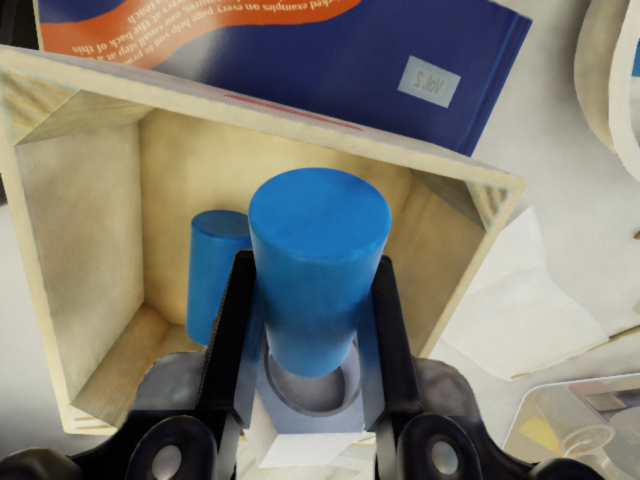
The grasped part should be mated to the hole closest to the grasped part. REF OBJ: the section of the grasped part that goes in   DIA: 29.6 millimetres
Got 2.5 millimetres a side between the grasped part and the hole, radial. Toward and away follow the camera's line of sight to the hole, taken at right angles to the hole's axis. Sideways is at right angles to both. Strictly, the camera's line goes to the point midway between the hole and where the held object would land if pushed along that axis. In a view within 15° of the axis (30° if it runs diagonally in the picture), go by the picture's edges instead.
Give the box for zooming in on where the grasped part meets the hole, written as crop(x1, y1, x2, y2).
crop(150, 90, 540, 480)
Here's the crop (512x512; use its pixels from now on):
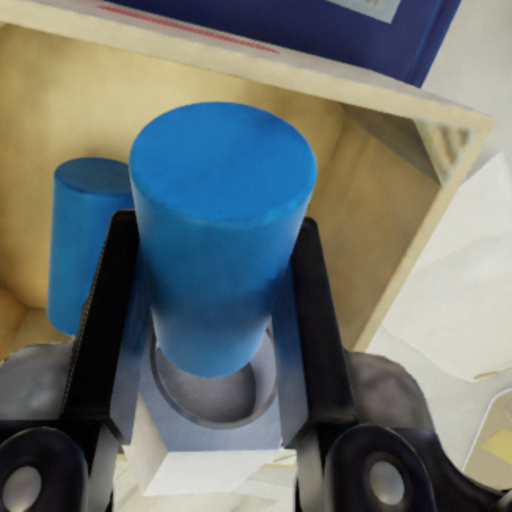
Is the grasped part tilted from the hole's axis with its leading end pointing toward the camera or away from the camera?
away
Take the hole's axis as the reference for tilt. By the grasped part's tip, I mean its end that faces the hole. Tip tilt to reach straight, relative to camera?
9° toward the camera.
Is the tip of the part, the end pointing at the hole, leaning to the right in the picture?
Yes
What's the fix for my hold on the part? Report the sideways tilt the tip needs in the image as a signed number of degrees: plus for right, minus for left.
-9°
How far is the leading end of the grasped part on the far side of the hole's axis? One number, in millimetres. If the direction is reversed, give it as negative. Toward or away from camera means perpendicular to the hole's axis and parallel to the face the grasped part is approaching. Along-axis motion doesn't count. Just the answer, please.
+2.6
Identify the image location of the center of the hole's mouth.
(217, 353)
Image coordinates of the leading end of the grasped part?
(209, 321)
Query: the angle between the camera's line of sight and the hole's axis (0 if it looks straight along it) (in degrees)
29
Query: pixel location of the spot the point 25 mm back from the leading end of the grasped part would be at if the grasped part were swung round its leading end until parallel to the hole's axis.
(236, 266)
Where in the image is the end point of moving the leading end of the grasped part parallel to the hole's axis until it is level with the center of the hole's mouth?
(203, 335)
